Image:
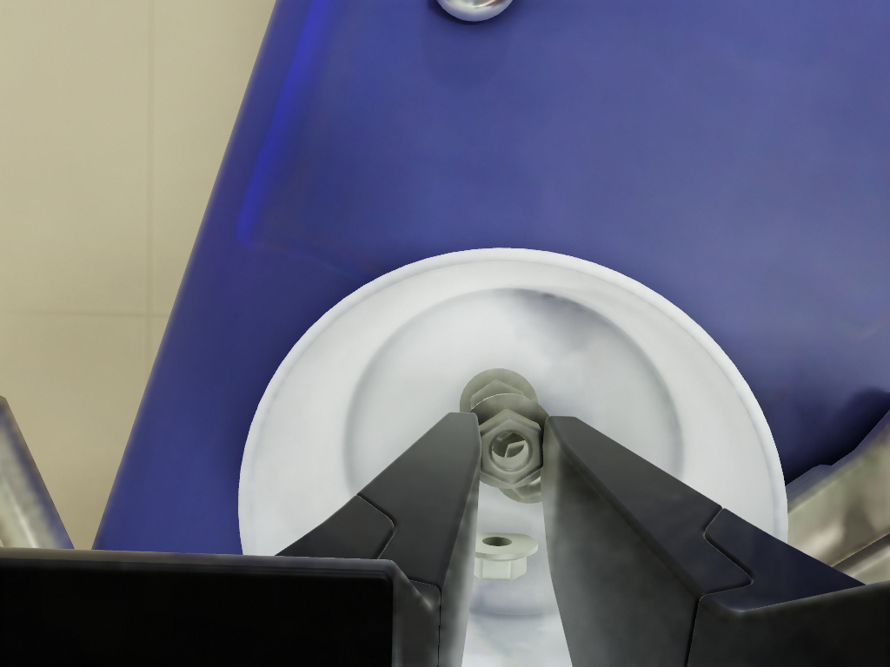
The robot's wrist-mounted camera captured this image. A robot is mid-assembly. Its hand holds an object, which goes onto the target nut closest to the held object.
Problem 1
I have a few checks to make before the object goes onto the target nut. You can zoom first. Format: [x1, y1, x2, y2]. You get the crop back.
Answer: [410, 350, 590, 530]
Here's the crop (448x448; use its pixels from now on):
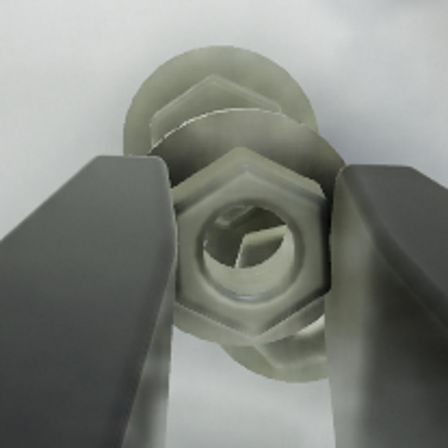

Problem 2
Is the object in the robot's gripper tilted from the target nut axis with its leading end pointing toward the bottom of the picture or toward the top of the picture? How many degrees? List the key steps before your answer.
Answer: Leading end at [241, 224]
10 mm back along its center line: [257, 278]
If it were straight, that would be at [237, 258]
The difference has a component of 20.1 px toward the bottom of the picture
At about 18.86 px/mm, that's 20.1 / 18.86 = 1.1 mm
Its rear end leans asin(1.1 / 10) = 6° that way, so its leading end points toward the top of the picture
Answer: 6° up

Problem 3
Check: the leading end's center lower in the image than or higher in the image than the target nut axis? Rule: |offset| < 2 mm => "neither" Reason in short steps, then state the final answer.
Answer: Leading end at [241, 224], target nut at [219, 153]
Gap along the axis ≈ 21.1 mm
Pushed straight on, it lands at [247, 170]
Its miss has a component of 16.7 px toward the bottom of the picture
Scale that way ≈ 14.53 px/mm
Offset = 16.7 / 14.53 = 1.1 mm
Answer: neither

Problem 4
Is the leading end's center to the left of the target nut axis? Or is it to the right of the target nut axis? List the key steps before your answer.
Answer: Leading end at [241, 224], target nut at [219, 153]
Gap along the axis ≈ 21.1 mm
Pushed straight on, it lands at [247, 170]
Its miss has a component of 28.8 px to the right
Scale that way ≈ 14.64 px/mm
Offset = 28.8 / 14.64 = 2.0 mm
Answer: right
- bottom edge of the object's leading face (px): [240, 341]
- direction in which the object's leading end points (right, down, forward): [0.00, -0.15, 0.99]
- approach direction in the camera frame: [0.10, -0.04, 0.99]
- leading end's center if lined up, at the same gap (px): [207, 204]
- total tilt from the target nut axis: 8°
